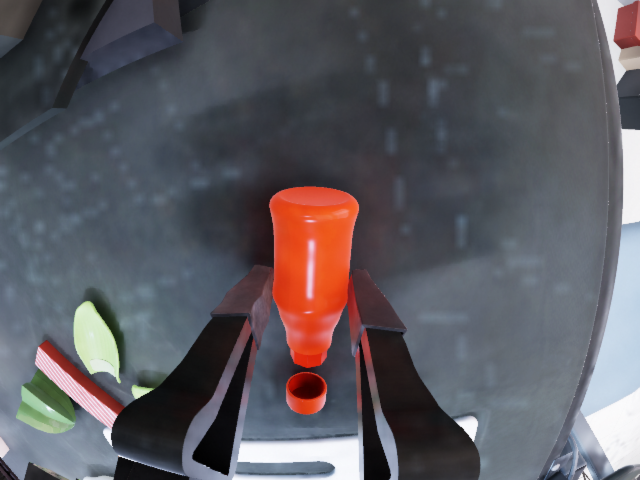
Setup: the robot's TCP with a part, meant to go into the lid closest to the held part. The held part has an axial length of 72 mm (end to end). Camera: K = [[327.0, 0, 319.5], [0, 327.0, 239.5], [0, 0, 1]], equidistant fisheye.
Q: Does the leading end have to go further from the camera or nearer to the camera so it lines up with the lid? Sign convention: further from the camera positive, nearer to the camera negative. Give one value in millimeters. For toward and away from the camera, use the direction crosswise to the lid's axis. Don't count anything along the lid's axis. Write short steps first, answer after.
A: Leading end at [308, 355], lid at [306, 385]
Gap along the axis ≈ 26.1 mm
Pushed straight in, it lands at [306, 393]
Its miss has a component of 7.3 px nearer to the camera
Scale that way ≈ 1.48 px/mm
Offset = 7.3 / 1.48 = 4.9 mm
Answer: 4.9

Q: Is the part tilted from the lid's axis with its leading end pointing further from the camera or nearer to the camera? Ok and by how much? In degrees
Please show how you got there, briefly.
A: Leading end at [308, 355]
50 mm back along its center line: [312, 253]
If it were straight, that would be at [313, 253]
The difference has a component of 0.2 px nearer to the camera
At about 1.18 px/mm, that's 0.2 / 1.18 = 0.2 mm
Its tail end leans asin(0.2 / 50) = 0° that way
Answer: 0 degrees
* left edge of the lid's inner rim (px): [289, 384]
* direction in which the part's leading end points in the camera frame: [-0.05, 0.92, 0.39]
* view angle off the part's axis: 47 degrees
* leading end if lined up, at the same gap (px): [308, 348]
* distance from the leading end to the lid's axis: 4.9 mm
